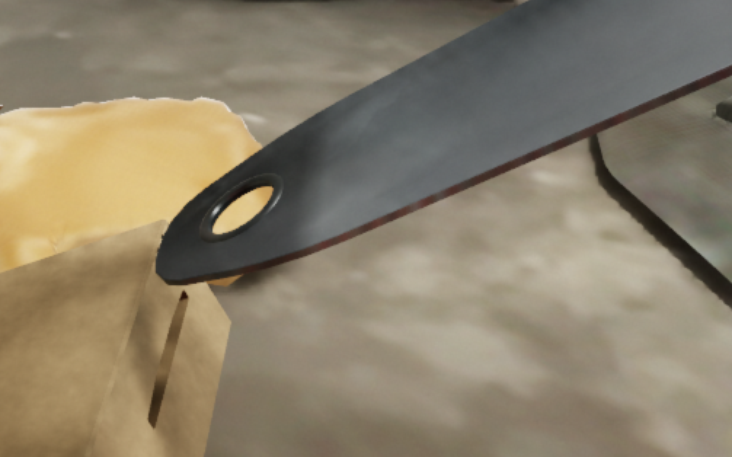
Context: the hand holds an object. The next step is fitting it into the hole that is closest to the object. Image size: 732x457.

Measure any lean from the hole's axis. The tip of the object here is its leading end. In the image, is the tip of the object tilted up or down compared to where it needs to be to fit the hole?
down
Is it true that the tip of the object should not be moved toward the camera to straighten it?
No
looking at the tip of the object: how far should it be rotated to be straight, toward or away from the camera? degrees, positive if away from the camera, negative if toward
-4°
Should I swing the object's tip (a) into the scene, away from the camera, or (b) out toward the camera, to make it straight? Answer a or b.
b
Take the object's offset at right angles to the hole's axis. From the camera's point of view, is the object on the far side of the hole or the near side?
The near side
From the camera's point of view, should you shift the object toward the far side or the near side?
The far side
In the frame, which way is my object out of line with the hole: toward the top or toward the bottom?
top
